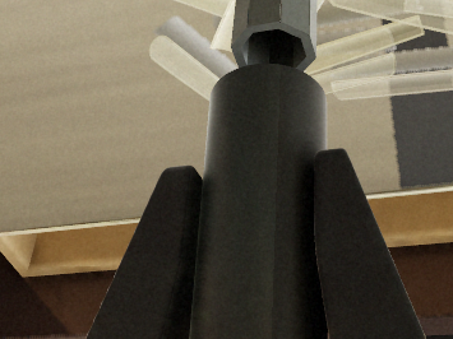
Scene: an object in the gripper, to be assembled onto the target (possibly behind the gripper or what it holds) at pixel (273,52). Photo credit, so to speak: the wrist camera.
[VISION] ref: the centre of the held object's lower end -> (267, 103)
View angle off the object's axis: 49°
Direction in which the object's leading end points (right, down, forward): [0.13, -0.75, 0.65]
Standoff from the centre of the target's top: 8.4 mm
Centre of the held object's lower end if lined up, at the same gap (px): (270, 93)
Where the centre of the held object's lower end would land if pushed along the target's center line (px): (270, 62)

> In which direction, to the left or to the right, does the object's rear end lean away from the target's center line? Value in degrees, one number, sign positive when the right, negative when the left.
1

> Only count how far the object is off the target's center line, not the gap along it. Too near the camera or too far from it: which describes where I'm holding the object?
Too far from it.

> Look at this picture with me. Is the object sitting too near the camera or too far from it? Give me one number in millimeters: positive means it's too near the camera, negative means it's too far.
-2.2 mm
